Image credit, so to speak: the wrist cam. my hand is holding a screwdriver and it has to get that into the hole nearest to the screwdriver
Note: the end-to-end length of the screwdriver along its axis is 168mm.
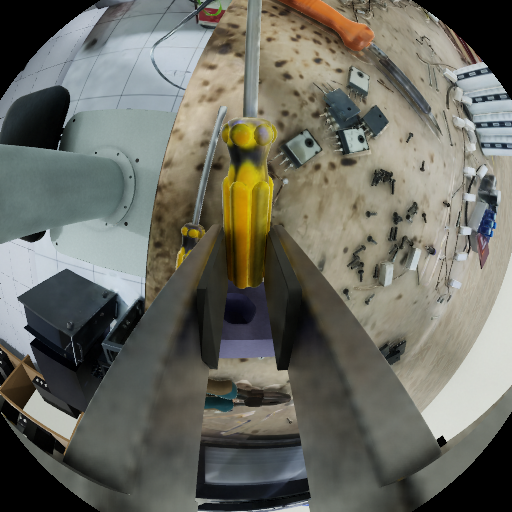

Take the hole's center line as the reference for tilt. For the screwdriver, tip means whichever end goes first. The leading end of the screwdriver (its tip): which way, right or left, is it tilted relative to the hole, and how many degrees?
Right, 13°

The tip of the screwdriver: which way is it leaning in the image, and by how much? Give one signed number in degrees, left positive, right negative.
-13°

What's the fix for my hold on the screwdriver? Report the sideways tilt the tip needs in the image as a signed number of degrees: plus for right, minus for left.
-13°

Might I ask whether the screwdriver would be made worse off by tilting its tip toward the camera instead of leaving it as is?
No

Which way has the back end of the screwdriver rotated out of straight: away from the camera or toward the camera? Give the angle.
Toward the camera, 3°

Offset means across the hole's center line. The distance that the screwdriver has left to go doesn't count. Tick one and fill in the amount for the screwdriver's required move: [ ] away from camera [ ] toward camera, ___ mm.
Toward camera, 10 mm

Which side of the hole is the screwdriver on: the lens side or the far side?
the far side

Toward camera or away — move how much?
10 mm toward the camera.
